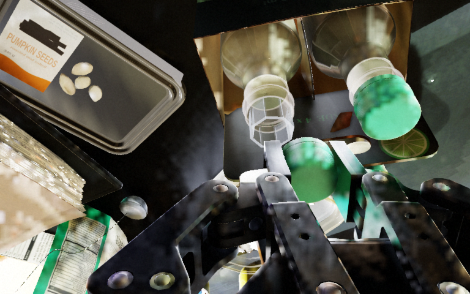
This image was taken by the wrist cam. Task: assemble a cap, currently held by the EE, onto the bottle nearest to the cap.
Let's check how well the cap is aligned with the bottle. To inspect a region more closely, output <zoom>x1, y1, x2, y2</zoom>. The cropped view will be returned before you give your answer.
<zoom>200, 60, 360, 220</zoom>
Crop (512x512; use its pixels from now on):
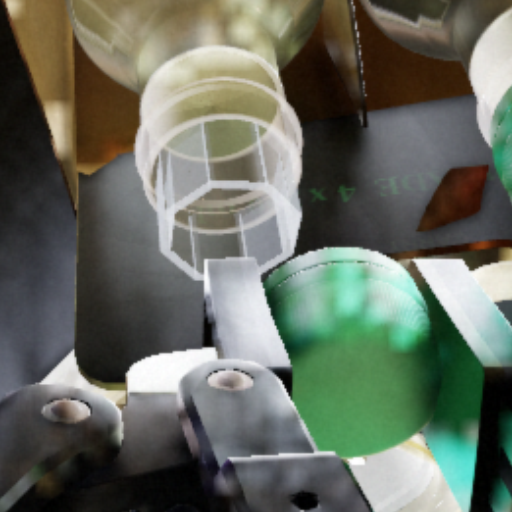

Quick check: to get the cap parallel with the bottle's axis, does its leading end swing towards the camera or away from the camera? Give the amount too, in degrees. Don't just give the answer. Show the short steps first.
Leading end at [333, 315]
10 mm back along its center line: [344, 360]
If it were straight, that would be at [344, 367]
The difference has a component of 6.1 px towards the camera
At about 4.57 px/mm, that's 6.1 / 4.57 = 1.3 mm
Its rear end leans asin(1.3 / 10) = 7° that way, so its leading end points away from the camera
So: Towards, 7°

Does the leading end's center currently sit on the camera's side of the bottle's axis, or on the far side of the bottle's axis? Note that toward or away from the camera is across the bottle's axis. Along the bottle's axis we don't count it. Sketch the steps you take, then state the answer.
Leading end at [333, 315], bottle at [230, 233]
Gap along the axis ≈ 6.1 mm
Pushed straight on, it lands at [326, 285]
Its miss has a component of 68.6 px away from the camera
Scale that way ≈ 4.82 px/mm
Offset = 68.6 / 4.82 = 14.2 mm
So: Far side

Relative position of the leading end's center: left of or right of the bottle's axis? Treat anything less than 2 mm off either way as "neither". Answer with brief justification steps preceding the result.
Leading end at [333, 315], bottle at [230, 233]
Gap along the axis ≈ 6.1 mm
Pushed straight on, it lands at [326, 285]
Its miss has a component of 85.8 px right
Scale that way ≈ 6.89 px/mm
Offset = 85.8 / 6.89 = 12.5 mm
So: Right
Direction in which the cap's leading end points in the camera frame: [0.00, -0.61, 0.79]
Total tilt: 8°
